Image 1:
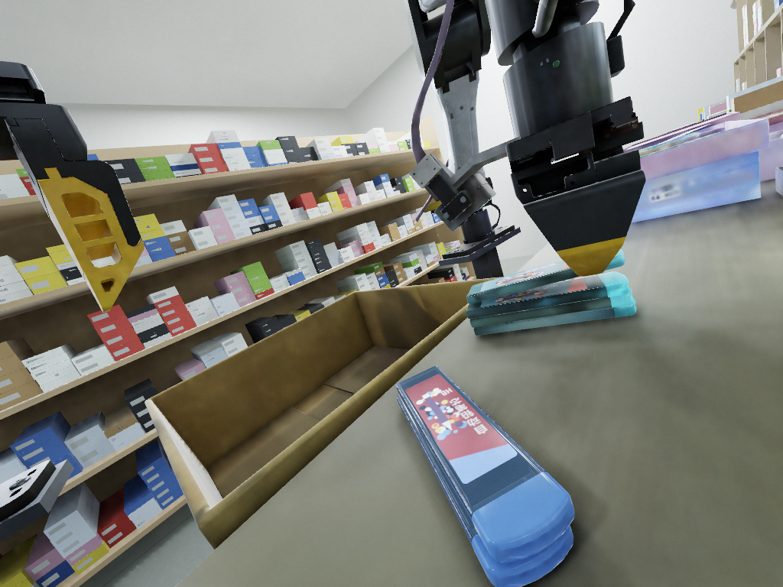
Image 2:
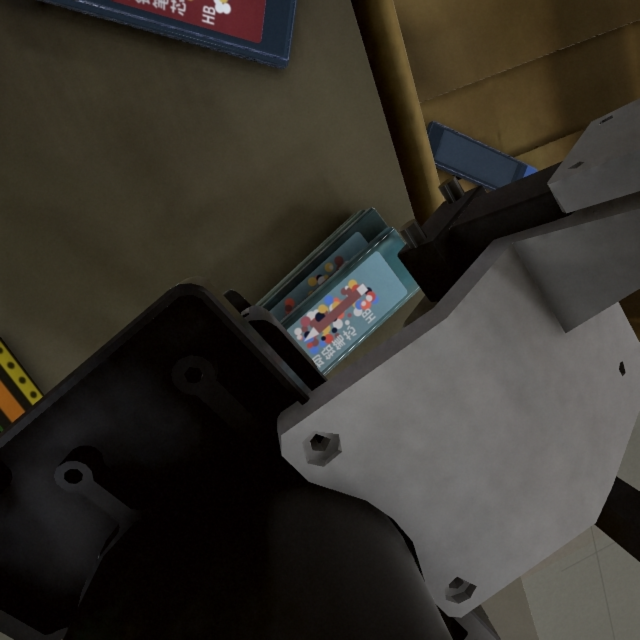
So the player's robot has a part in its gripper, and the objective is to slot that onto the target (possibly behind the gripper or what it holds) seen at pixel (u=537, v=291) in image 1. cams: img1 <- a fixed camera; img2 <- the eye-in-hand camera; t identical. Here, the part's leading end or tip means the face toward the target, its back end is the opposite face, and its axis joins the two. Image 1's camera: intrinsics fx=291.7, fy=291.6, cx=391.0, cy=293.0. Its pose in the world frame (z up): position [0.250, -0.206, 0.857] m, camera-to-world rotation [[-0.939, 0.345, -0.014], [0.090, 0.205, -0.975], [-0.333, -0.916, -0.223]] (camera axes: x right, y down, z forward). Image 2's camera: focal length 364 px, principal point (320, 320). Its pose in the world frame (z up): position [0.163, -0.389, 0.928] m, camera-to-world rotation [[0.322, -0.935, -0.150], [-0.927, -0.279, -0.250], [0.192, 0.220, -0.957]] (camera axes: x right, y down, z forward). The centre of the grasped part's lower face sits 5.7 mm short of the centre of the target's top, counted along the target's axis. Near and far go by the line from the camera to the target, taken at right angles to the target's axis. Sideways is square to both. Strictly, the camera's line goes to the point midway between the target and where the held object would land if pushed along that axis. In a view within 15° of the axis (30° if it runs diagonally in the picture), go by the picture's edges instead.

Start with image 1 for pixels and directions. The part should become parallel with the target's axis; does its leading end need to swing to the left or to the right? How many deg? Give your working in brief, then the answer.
Leading end at (538, 281)
10 mm back along its center line: (535, 270)
If it were straight, that would be at (536, 269)
The difference has a component of 1.1 px to the left
At about 1.38 px/mm, that's 1.1 / 1.38 = 0.8 mm
Its back end leans asin(0.8 / 10) = 5° that way, so its leading end points to the right
So: 5 deg left

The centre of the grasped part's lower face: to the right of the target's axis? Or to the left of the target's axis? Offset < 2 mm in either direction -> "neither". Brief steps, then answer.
Leading end at (538, 281), target at (537, 291)
Gap along the axis ≈ 5.7 mm
Pushed straight on, it lands at (540, 287)
Its miss has a component of 3.4 px to the right
Scale that way ≈ 1.38 px/mm
Offset = 3.4 / 1.38 = 2.5 mm
So: right

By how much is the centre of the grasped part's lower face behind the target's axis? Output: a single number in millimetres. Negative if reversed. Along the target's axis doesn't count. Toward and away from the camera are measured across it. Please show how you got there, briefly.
Image 1: leading end at (538, 281), target at (537, 291)
Image 2: leading end at (312, 336), target at (302, 317)
Let g be the gap along the axis, d the offset away from image 1's camera, and s the offset to the right in image 1
s ≈ 2.4 mm
In image 1 it looks 8.1 mm out along the axis: 0.94 g + 0.34 d = 8.1
In image 2 it looks 9.6 mm out along the axis: 0.26 g + 0.95 d + 0.17 s = 9.6
Solving: g = 5.7 mm, d = 8.1 mm
So: +8.1

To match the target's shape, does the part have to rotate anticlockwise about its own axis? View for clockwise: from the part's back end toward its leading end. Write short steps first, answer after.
Across its leading end, its midline runs from (472, 298) to (624, 259)
Matched to the target, that would run from (471, 299) to (623, 258)
So it's rolled about 2° clockwise
So: yes

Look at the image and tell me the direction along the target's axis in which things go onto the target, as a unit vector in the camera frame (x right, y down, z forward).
[0.33, 0.92, 0.22]

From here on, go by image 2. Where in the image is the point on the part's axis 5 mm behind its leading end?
(315, 338)

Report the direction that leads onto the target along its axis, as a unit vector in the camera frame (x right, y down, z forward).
[-0.19, -0.22, 0.96]

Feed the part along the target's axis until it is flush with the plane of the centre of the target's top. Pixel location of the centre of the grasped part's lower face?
(310, 333)

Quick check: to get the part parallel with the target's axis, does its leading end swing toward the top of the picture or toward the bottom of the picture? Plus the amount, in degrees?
3 deg up

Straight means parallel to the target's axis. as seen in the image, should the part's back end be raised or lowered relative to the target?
it should be lowered.

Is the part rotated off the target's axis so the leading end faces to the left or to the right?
left

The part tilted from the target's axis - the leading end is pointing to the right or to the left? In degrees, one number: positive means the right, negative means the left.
-3
